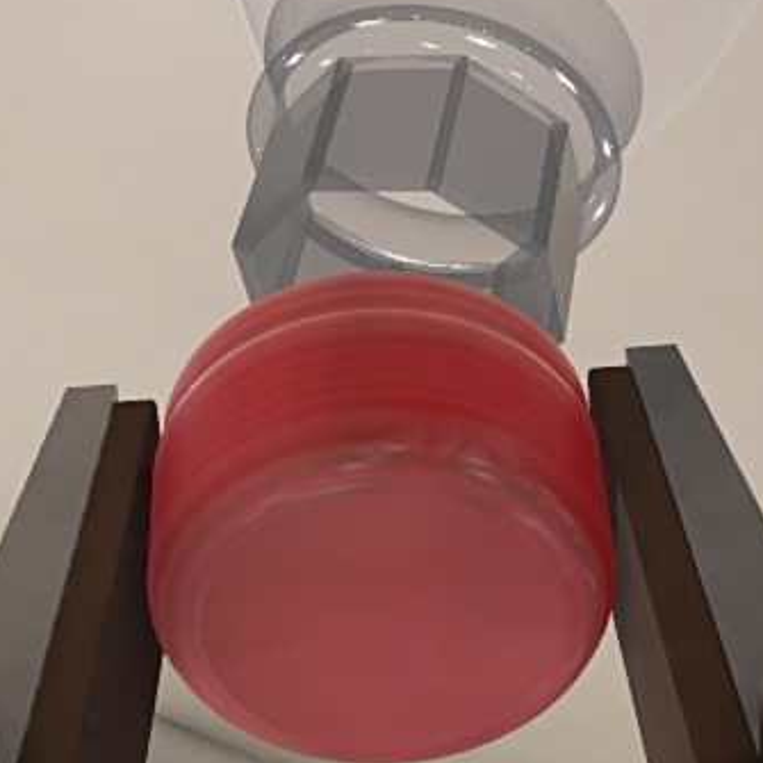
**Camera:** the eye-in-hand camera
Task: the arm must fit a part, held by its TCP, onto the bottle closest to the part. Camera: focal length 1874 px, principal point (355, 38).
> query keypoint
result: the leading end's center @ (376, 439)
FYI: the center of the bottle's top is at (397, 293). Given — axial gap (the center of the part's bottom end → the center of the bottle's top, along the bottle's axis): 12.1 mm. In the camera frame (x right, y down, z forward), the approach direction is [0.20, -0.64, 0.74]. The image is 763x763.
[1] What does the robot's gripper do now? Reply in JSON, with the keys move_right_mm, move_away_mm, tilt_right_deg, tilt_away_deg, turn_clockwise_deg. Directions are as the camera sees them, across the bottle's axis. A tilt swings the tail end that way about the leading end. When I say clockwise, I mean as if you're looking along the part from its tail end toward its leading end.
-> {"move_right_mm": -1.0, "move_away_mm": -2.6, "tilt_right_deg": -10, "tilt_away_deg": 13, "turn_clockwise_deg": 0}
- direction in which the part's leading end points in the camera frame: [-0.01, -0.49, 0.87]
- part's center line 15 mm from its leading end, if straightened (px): (335, 613)
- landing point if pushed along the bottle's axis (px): (405, 317)
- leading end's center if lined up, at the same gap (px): (368, 415)
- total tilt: 16 degrees
